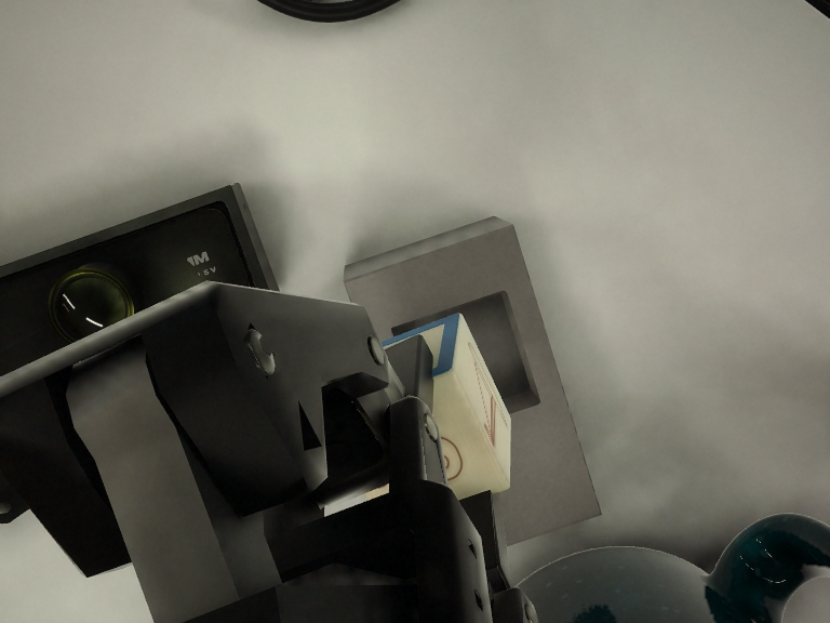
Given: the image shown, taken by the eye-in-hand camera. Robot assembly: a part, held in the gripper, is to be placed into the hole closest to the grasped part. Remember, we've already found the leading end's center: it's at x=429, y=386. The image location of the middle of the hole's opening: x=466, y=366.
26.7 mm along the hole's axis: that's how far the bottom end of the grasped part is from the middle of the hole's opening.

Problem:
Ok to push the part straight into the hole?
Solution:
Not yet. Tilt the part's rear end 9 degrees to the right and 13 degrees toward the top of the picture, pivoting on its leading end. Roll it 6 degrees clockwise, as seen from its rear end. Move the part 12.0 mm to the right and 1.5 mm toward the bottom of the picture. Then guide it straight in.
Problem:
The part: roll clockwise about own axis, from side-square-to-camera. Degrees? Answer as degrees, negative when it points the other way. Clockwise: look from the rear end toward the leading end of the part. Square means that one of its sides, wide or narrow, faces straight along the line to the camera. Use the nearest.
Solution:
-34
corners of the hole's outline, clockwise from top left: x=389, y=328, x=506, y=289, x=541, y=403, x=427, y=441
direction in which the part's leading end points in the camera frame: [0.10, -0.39, 0.92]
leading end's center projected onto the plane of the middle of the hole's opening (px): x=420, y=361
